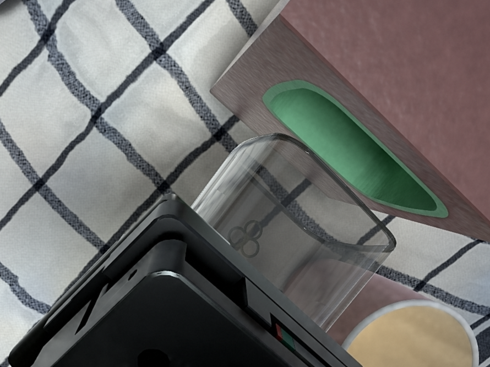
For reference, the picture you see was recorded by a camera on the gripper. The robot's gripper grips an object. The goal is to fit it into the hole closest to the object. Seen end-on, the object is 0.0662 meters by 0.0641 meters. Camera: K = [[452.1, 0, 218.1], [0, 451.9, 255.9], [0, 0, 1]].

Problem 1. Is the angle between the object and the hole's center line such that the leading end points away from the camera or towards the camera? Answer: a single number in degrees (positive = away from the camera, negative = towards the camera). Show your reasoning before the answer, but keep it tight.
If it were straight, the object would be seen about 83° from end-on
It's seen about 70° from end-on
Its rear end leans 83 - 70 = 13° towards the camera, so its leading end points away from the camera
Final answer: +13

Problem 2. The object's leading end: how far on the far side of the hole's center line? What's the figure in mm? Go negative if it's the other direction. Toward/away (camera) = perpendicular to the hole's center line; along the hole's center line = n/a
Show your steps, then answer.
Leading end at [307, 196], hole at [344, 152]
Gap along the axis ≈ 22.5 mm
Pushed straight in, it lands at [344, 151]
Its miss has a component of 0.3 px towards the camera
Scale that way ≈ 0.66 px/mm
Offset = 0.3 / 0.66 = 0.5 mm
Final answer: -0.5

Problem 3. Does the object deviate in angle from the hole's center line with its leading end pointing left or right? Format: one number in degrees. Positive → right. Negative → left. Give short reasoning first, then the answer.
Leading end at [307, 196]
30 mm back along its center line: [262, 254]
If it were straight, that would be at [259, 254]
The difference has a component of 2.2 px right
At about 2.52 px/mm, that's 2.2 / 2.52 = 0.9 mm
Its rear end leans asin(0.9 / 30) = 2° that way, so its leading end points left
Final answer: -2

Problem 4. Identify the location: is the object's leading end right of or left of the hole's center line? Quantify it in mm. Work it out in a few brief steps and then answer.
Leading end at [307, 196], hole at [344, 152]
Gap along the axis ≈ 22.5 mm
Pushed straight in, it lands at [344, 151]
Its miss has a component of 1.2 px left
Scale that way ≈ 2.54 px/mm
Offset = 1.2 / 2.54 = 0.5 mm
Final answer: left, 0.5 mm

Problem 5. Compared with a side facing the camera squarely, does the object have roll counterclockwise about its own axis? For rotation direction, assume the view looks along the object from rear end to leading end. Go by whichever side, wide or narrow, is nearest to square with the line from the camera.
no

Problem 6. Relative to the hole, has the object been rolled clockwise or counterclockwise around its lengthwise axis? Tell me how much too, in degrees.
clockwise, 3°

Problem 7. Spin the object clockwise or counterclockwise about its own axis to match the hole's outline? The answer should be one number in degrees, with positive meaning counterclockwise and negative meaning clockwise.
+3
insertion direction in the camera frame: [0.63, -0.77, -0.09]
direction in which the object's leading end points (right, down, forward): [0.61, -0.78, 0.12]
